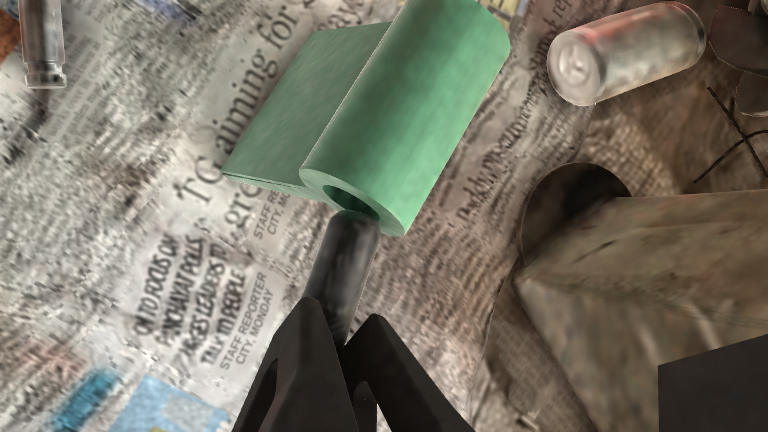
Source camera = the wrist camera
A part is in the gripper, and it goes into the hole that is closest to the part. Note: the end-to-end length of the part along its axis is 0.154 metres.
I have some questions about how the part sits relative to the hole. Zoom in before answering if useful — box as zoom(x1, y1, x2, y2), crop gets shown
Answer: zoom(280, 130, 480, 330)
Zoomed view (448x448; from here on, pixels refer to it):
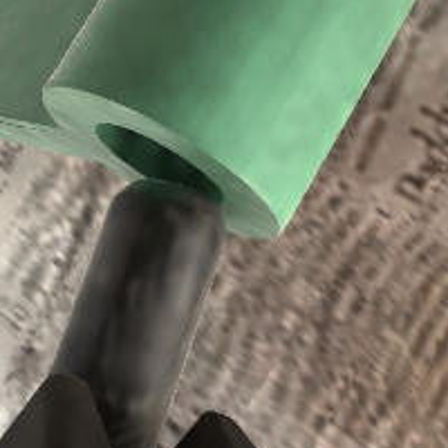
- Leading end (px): (175, 199)
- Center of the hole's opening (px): (160, 165)
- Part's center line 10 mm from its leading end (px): (145, 286)
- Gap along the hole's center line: 1.2 mm
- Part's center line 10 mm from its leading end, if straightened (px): (127, 280)
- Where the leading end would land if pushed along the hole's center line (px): (181, 190)
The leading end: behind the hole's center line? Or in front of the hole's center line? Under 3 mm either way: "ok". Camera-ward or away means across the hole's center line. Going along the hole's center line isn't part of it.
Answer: Behind
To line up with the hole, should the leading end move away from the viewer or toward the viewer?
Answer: Toward
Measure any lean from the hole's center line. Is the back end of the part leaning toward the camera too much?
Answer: Yes
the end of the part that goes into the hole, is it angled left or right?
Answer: left
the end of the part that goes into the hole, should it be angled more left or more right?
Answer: right
